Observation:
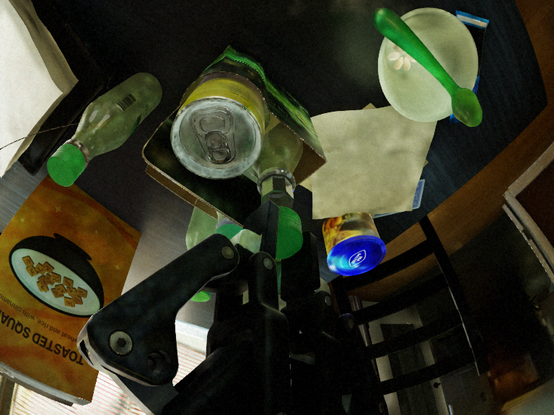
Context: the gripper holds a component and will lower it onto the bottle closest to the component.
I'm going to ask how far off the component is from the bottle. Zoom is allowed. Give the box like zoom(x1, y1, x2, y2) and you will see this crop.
zoom(230, 160, 330, 260)
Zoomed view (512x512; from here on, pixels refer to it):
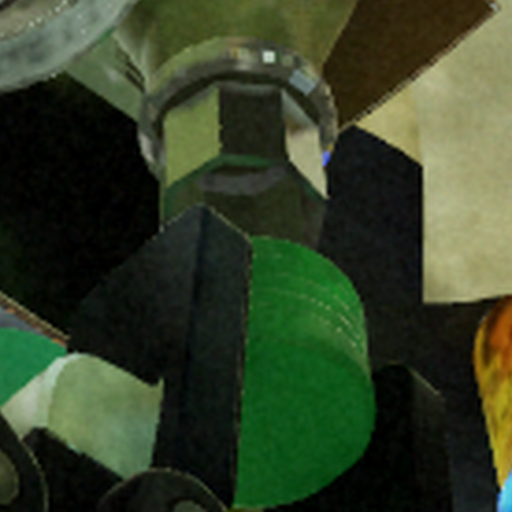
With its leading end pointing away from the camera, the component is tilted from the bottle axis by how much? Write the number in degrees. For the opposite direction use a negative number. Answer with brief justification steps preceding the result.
Leading end at (247, 321)
10 mm back along its center line: (251, 377)
If it were straight, that would be at (252, 386)
The difference has a component of 8.3 px closer to the camera
At about 6.13 px/mm, that's 8.3 / 6.13 = 1.4 mm
Its rear end leans asin(1.4 / 10) = 8° that way, so its leading end points farther from the camera
So: 8
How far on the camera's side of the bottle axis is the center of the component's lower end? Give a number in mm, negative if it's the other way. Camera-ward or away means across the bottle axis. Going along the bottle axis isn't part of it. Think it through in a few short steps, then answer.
Leading end at (247, 321), bottle at (243, 219)
Gap along the axis ≈ 13.5 mm
Pushed straight on, it lands at (242, 242)
Its miss has a component of 22.9 px farther from the camera
Scale that way ≈ 6.19 px/mm
Offset = 22.9 / 6.19 = 3.7 mm
So: -3.7
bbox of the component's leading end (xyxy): [135, 229, 359, 405]
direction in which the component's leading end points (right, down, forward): [-0.04, -0.56, 0.83]
